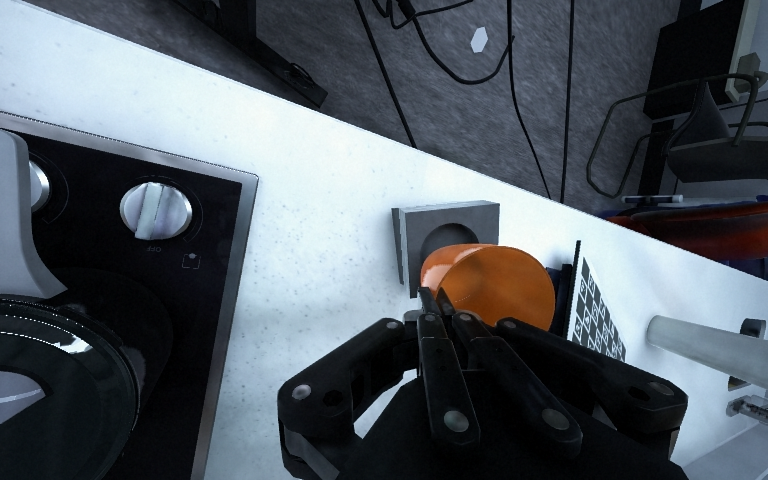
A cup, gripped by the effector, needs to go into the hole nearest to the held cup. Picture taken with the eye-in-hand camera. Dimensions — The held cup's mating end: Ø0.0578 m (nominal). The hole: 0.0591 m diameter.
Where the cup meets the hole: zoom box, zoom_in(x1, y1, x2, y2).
zoom_in(350, 200, 510, 360)
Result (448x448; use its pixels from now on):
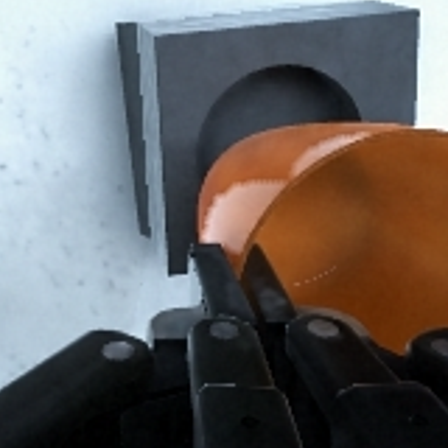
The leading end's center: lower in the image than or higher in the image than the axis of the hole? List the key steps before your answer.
Leading end at [272, 205], hole at [280, 150]
Gap along the axis ≈ 19.7 mm
Pushed straight in, it lands at [252, 184]
Its miss has a component of 33.7 px down in the image
Scale that way ≈ 2.79 px/mm
Offset = 33.7 / 2.79 = 12.1 mm
Answer: lower
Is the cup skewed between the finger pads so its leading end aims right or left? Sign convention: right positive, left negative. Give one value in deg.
-6
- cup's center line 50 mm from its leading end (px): [343, 261]
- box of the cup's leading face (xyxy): [196, 129, 346, 280]
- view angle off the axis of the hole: 27°
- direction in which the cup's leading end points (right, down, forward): [-0.12, -0.16, 0.98]
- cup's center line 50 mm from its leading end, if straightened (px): [342, 278]
